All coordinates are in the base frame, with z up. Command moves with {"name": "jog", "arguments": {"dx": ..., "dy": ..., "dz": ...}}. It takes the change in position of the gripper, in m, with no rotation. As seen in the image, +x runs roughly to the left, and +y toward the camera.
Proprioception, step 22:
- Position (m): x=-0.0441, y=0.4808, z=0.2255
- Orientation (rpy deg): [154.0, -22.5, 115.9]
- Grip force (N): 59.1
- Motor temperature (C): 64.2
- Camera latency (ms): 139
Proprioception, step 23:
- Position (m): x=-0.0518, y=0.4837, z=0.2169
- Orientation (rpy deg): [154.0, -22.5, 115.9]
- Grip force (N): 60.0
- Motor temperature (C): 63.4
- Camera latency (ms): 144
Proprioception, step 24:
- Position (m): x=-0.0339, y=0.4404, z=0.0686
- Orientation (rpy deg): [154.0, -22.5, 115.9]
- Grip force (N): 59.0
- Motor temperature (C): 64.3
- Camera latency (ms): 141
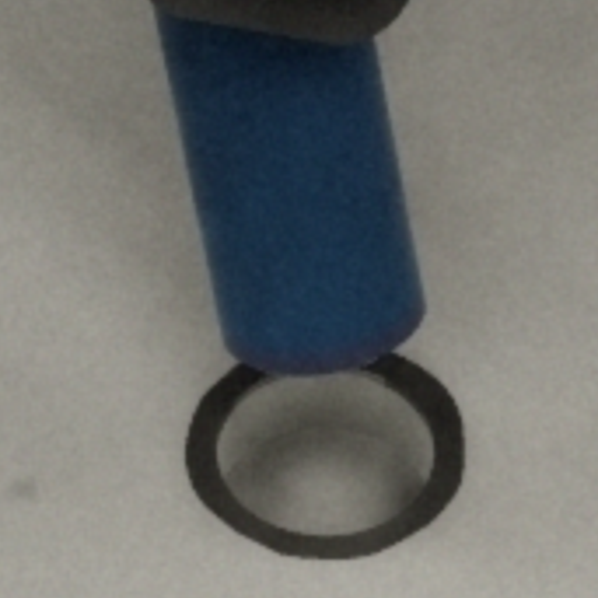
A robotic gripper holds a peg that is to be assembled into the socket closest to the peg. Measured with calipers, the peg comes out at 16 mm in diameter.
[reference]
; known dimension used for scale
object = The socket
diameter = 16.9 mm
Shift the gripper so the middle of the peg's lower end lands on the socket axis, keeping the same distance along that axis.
{"name": "jog", "arguments": {"dx": -0.0002, "dy": -0.0002, "dz": 0.0000}}
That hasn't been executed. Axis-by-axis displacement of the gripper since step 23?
x=0.0179, y=-0.0433, z=-0.1483
